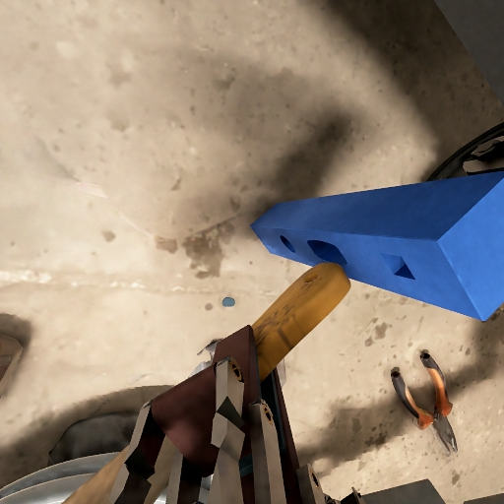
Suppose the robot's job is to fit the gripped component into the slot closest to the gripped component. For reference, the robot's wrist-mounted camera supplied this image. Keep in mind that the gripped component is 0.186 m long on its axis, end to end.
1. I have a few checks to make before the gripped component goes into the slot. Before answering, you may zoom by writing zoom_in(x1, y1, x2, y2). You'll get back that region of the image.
zoom_in(230, 200, 400, 370)
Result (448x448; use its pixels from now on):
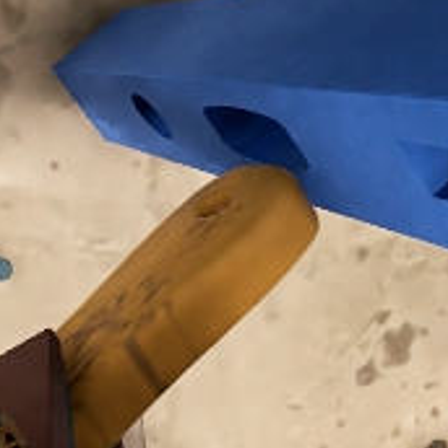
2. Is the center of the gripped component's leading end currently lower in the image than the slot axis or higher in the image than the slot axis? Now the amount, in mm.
Lower, 12.8 mm
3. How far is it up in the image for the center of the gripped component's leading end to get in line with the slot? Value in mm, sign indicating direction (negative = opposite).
12.8
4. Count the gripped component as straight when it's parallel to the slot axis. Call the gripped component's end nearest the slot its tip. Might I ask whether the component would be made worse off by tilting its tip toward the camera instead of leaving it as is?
No
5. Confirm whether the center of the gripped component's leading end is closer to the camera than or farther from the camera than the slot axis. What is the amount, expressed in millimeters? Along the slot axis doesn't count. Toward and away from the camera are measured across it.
Farther, 4.5 mm
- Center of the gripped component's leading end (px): (276, 188)
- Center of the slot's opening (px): (251, 136)
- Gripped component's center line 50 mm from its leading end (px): (135, 331)
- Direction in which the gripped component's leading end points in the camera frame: [0.70, -0.58, 0.42]
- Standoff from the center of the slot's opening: 2.9 mm
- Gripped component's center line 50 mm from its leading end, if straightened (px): (118, 330)
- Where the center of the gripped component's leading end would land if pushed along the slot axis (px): (285, 180)
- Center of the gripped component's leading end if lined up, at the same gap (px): (243, 144)
